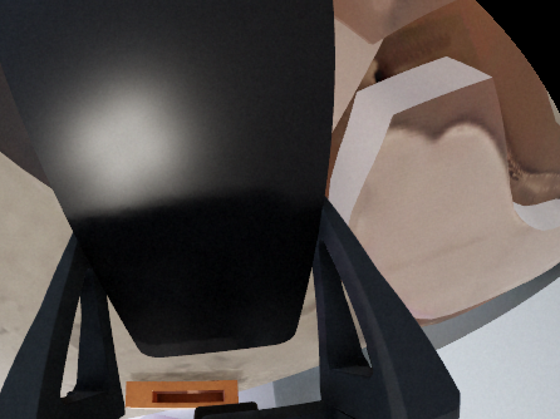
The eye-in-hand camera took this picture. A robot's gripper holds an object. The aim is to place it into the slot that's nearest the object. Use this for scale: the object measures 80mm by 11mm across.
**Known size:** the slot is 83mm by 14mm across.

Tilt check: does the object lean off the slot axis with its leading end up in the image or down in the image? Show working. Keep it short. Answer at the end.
Leading end at [217, 343]
50 mm back along its center line: [208, 278]
If it were straight, that would be at [221, 307]
The difference has a component of 31.2 px up in the image
At about 2.37 px/mm, that's 31.2 / 2.37 = 13.2 mm
Its back end leans asin(13.2 / 50) = 15° that way, so its leading end points down in the image
Answer: down
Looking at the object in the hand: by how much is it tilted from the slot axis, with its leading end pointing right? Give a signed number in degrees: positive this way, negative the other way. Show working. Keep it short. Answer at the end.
Leading end at [217, 343]
50 mm back along its center line: [208, 278]
If it were straight, that would be at [221, 307]
The difference has a component of 11.7 px left
At about 2.62 px/mm, that's 11.7 / 2.62 = 4.5 mm
Its back end leans asin(4.5 / 50) = 5° that way, so its leading end points right
Answer: 5
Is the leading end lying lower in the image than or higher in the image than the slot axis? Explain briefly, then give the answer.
Leading end at [217, 343], slot at [188, 396]
Gap along the axis ≈ 182.7 mm
Pushed straight in, it lands at [213, 384]
Its miss has a component of 11.7 px up in the image
Scale that way ≈ 0.86 px/mm
Offset = 11.7 / 0.86 = 13.6 mm
Answer: higher
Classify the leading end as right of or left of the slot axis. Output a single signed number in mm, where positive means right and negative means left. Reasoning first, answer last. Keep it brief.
Leading end at [217, 343], slot at [188, 396]
Gap along the axis ≈ 182.7 mm
Pushed straight in, it lands at [213, 384]
Its miss has a component of 25.3 px right
Scale that way ≈ 0.87 px/mm
Offset = 25.3 / 0.87 = 29.1 mm
Answer: 29.1
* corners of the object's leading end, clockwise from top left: [153, 341], [280, 326], [284, 343], [153, 358]
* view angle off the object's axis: 31°
